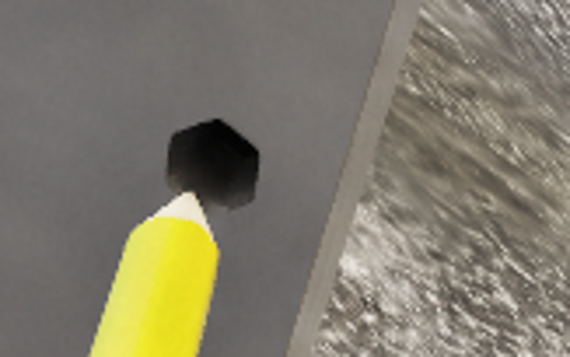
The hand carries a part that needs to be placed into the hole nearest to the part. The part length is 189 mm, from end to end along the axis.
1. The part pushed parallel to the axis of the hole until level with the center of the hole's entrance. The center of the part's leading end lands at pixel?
[220, 149]
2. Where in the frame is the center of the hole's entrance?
[212, 168]
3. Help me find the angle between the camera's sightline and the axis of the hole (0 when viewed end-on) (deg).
22
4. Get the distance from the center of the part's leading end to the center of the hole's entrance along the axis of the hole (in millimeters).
10.8
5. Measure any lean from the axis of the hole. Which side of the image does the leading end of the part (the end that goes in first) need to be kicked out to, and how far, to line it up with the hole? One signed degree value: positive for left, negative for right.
-7°
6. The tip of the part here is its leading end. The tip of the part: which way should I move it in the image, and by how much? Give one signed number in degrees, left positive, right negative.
-7°
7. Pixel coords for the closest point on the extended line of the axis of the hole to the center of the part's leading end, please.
[182, 210]
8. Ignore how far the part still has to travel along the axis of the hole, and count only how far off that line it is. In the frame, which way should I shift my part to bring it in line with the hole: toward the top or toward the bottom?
bottom
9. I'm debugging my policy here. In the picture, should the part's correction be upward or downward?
Downward
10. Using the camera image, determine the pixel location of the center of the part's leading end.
[191, 191]
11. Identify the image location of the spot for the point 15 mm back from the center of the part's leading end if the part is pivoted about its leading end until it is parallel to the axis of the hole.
[145, 255]
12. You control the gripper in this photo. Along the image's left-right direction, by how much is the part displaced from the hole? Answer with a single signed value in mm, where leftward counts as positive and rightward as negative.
-0.7 mm
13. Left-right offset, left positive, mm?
-0.7 mm
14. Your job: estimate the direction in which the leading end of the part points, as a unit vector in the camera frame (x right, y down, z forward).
[0.08, -0.51, 0.86]
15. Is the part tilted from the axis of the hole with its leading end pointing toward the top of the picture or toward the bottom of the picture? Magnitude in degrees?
2° up
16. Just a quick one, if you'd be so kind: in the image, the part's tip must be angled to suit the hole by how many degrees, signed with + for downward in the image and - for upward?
+2°
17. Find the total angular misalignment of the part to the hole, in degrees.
8
